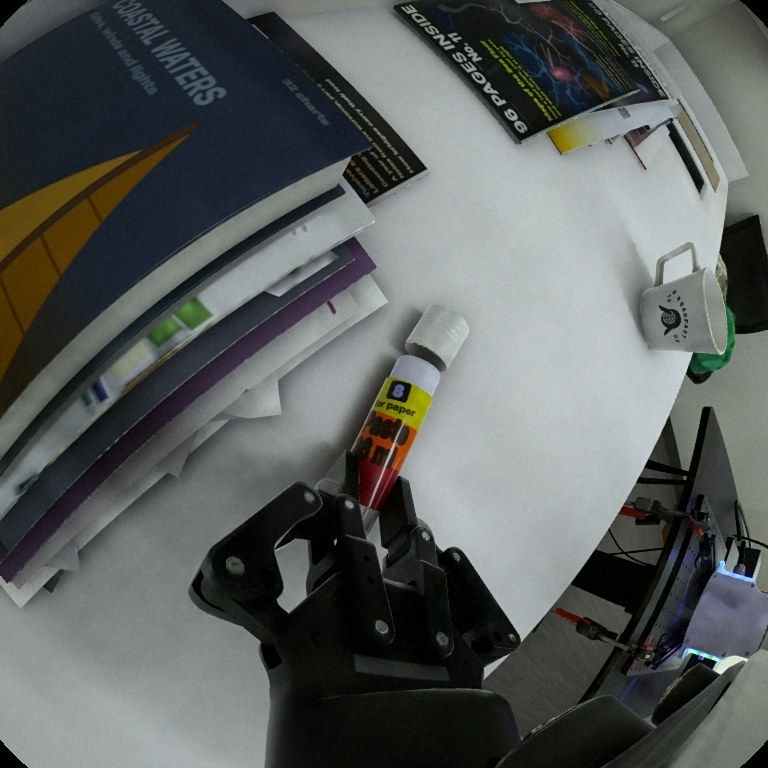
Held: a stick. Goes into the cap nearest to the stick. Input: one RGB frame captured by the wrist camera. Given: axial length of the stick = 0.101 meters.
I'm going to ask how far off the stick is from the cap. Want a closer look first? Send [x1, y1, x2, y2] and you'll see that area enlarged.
[250, 230, 520, 500]
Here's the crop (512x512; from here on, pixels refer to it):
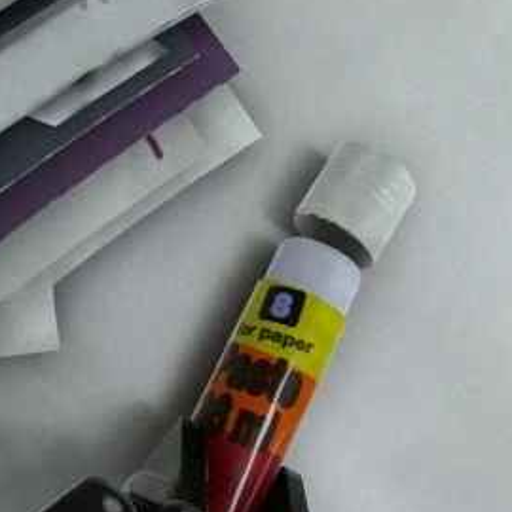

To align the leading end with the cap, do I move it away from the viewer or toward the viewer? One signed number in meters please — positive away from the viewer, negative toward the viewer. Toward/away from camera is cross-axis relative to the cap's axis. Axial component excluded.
-0.0004

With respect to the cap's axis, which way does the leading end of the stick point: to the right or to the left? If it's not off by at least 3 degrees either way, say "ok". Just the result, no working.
left

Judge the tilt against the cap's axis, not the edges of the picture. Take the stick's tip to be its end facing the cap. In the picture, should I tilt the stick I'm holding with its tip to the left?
No

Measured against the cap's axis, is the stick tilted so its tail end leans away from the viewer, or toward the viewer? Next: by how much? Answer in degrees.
away, 1 degree
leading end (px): (323, 256)
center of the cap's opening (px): (331, 242)
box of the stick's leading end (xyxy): [287, 235, 360, 276]
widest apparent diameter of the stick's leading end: 80 px
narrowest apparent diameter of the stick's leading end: 25 px
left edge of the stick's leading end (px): (287, 239)
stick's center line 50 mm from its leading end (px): (253, 406)
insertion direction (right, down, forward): [0.53, -0.81, 0.24]
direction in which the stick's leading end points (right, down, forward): [0.43, -0.88, 0.22]

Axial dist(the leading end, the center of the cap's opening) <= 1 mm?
no
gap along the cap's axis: 0.0053 m
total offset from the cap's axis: 0.0005 m
